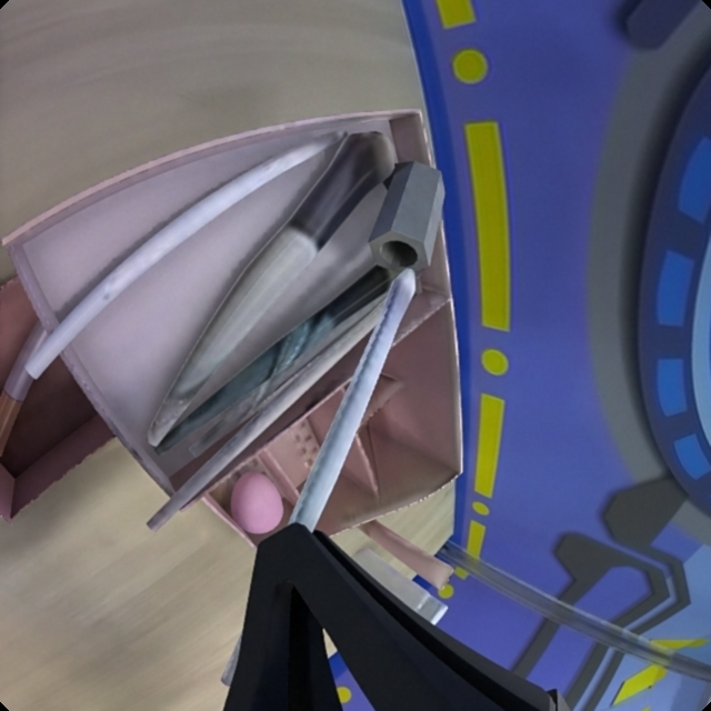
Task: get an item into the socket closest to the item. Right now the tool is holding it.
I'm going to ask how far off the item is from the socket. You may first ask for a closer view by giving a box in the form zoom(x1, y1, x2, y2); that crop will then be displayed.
zoom(350, 220, 480, 350)
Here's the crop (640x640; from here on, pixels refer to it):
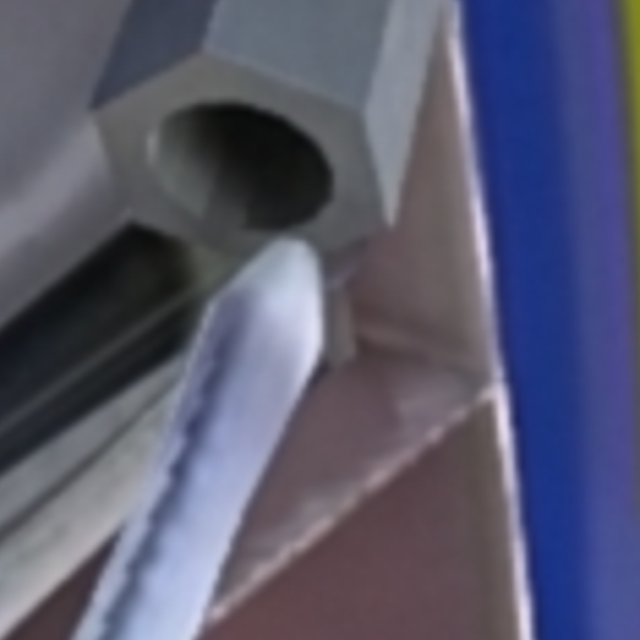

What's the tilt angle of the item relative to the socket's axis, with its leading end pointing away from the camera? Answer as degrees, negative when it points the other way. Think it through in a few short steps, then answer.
If it were straight, the item would be seen about 51° from end-on
It's seen about 47° from end-on
Its rear end leans 51 - 47 = 4° towards the camera, so its leading end points away from the camera
Answer: 4

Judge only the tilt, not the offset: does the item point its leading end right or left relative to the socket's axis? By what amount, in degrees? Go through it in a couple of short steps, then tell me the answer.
Leading end at [293, 257]
30 mm back along its center line: [164, 568]
If it were straight, that would be at [201, 595]
The difference has a component of 43.6 px left
At about 15.11 px/mm, that's 43.6 / 15.11 = 2.9 mm
Its rear end leans asin(2.9 / 30) = 6° that way, so its leading end points right
Answer: 6 degrees right

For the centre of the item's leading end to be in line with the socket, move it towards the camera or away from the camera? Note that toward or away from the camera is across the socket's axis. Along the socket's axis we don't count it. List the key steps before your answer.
Leading end at [293, 257], socket at [240, 169]
Gap along the axis ≈ 3.2 mm
Pushed straight in, it lands at [302, 226]
Its miss has a component of 38.4 px away from the camera
Scale that way ≈ 8.55 px/mm
Offset = 38.4 / 8.55 = 4.5 mm
Answer: Towards
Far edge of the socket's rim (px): [226, 227]
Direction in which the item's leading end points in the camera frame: [0.37, -0.82, 0.44]
